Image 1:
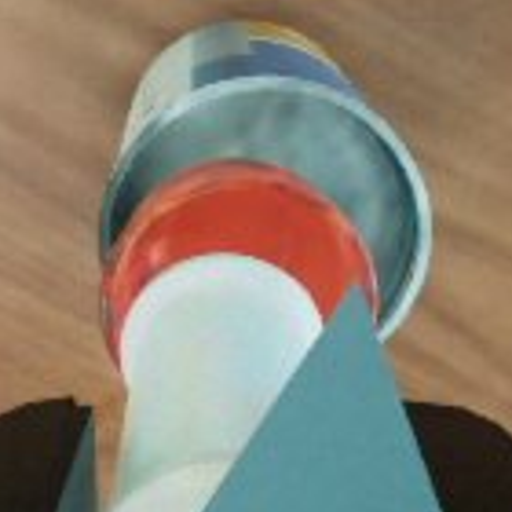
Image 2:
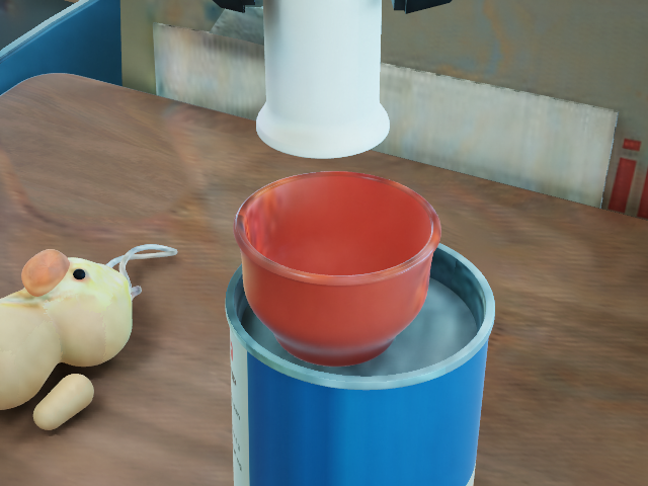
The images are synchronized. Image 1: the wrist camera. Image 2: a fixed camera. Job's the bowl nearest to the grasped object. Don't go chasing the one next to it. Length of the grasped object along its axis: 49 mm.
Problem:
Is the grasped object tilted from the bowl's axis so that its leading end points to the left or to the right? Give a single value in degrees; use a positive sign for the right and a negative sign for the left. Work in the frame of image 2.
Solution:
1.1
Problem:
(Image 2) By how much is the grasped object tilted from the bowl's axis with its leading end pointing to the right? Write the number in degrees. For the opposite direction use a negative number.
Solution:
1.1
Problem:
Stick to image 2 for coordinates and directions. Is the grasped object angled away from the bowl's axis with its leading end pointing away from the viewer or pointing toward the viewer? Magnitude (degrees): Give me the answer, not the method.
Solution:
Toward, 0.7°
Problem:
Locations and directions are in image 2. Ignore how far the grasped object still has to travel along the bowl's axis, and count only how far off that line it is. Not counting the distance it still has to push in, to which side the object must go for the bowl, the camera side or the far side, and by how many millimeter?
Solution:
To the camera side, 4 mm.
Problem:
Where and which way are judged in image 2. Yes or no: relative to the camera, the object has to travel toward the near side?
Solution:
Yes
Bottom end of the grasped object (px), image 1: x=223, y=348
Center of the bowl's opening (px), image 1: x=239, y=309
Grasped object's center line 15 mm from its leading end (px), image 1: x=224, y=405
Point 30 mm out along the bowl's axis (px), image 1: x=250, y=409
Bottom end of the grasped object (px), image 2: x=322, y=127
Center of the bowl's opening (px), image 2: x=337, y=221
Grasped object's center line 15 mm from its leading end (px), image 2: x=322, y=65
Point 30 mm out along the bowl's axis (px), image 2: x=340, y=102
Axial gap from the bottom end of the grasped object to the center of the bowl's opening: 22 mm
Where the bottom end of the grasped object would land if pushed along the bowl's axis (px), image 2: x=321, y=210
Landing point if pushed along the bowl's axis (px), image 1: x=218, y=284
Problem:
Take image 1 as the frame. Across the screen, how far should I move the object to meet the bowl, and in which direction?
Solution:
3 mm to the right
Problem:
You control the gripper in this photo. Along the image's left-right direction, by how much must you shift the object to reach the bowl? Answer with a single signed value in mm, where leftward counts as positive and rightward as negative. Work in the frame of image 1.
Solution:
-3 mm
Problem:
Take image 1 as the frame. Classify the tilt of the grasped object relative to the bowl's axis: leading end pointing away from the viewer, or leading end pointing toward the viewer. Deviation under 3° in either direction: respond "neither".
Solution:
neither
